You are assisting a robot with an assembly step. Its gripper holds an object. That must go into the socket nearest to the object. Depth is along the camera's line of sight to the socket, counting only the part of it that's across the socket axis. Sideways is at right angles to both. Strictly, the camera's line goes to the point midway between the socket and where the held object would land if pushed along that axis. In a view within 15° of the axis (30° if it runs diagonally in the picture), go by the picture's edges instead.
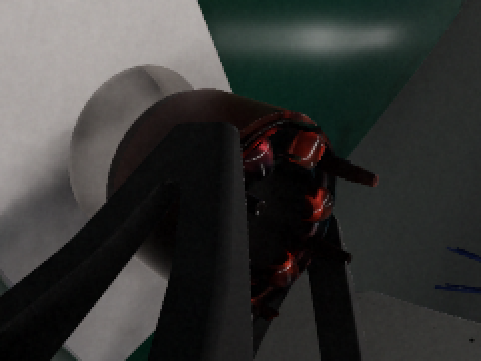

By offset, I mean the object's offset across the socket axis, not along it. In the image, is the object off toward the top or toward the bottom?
Bottom

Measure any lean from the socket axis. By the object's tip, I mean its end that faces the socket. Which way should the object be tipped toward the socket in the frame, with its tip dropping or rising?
dropping
